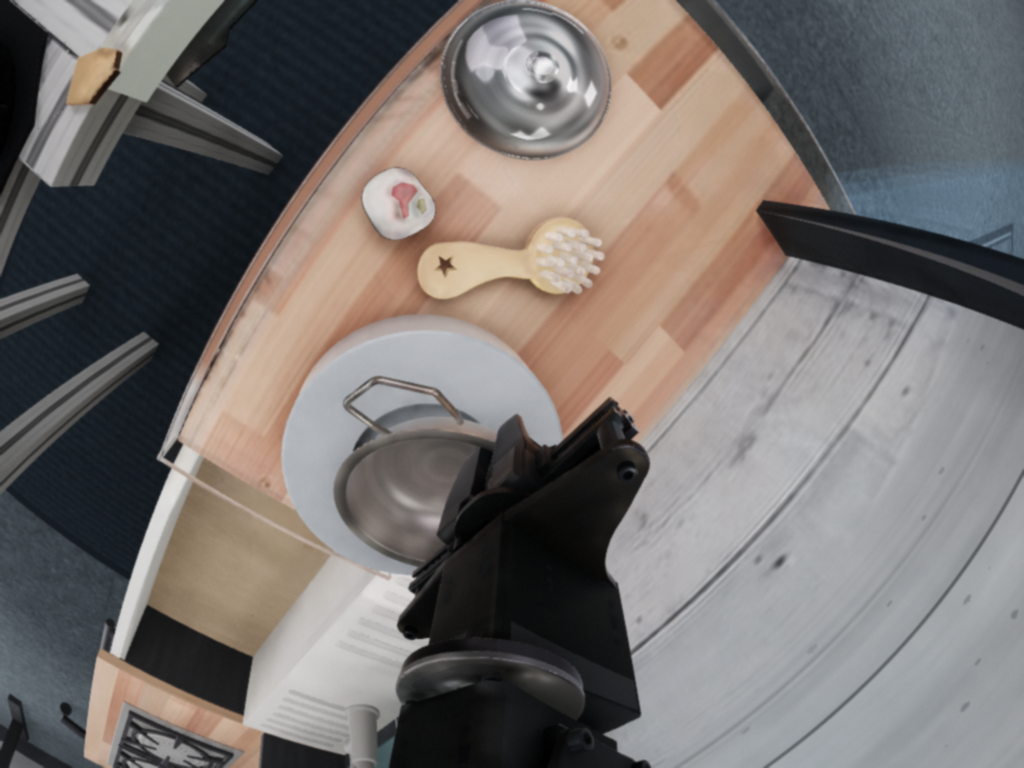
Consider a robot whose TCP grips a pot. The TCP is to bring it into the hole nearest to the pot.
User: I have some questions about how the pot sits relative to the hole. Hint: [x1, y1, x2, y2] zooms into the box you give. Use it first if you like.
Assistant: [250, 290, 580, 620]
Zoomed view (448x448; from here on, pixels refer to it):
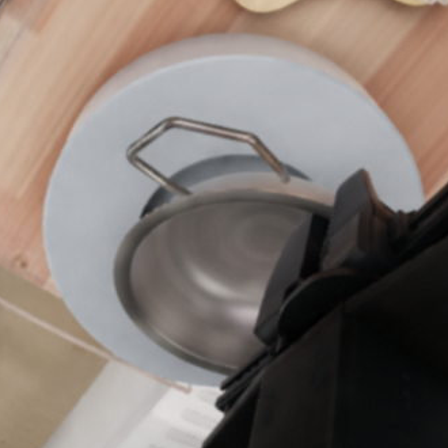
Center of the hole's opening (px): (238, 247)
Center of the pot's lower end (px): (268, 237)
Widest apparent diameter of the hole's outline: 203 px
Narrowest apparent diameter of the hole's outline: 171 px
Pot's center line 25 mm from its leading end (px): (262, 292)
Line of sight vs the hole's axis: 32 deg
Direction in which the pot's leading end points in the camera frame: [-0.02, -0.58, 0.81]
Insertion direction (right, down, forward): [-0.24, -0.36, 0.90]
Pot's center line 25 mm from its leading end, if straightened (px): (278, 278)
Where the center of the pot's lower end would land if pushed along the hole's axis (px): (263, 213)
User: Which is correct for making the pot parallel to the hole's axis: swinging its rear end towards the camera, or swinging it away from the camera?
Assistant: Towards
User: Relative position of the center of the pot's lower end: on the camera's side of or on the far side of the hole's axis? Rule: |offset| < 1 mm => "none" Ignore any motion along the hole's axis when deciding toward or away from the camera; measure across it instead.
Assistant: Camera's side
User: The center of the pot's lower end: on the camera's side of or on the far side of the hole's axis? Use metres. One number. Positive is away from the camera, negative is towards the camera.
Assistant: -0.013
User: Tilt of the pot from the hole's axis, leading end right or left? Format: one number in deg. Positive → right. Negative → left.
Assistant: +14
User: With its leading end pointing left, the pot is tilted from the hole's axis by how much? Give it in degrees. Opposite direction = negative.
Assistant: -14
